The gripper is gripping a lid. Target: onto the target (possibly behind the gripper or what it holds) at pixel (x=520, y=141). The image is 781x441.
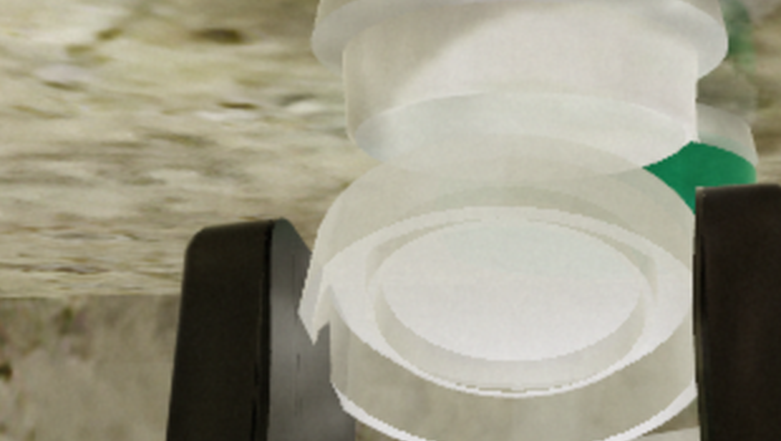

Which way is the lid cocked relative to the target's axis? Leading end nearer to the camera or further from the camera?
Further
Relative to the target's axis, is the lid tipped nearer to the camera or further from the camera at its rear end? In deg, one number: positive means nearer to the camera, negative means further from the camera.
+28
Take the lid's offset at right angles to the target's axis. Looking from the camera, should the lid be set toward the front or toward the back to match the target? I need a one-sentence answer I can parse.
It should be set toward the front.
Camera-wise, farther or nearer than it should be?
Farther
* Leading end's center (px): (511, 273)
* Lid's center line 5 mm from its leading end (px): (509, 325)
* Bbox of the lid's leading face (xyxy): [312, 133, 709, 384]
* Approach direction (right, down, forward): [0.01, -0.99, 0.15]
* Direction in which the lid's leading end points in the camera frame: [0.01, -0.81, 0.59]
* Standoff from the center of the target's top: 1.0 cm
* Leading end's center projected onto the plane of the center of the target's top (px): (513, 149)
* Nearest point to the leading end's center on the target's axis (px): (518, 268)
